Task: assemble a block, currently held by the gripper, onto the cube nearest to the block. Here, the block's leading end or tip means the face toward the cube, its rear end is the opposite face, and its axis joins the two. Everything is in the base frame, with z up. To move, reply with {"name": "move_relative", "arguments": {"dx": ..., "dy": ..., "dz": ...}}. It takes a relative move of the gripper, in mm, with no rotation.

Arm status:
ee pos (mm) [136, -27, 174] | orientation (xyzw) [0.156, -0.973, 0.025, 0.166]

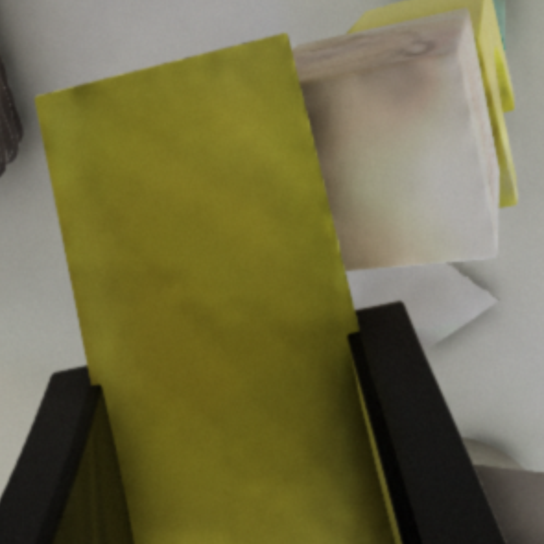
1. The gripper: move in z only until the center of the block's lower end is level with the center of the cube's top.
{"name": "move_relative", "arguments": {"dx": 0, "dy": 0, "dz": -16}}

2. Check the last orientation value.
[0.156, -0.973, 0.025, 0.166]

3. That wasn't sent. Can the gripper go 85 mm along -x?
{"name": "move_relative", "arguments": {"dx": -85, "dy": 0, "dz": 0}}
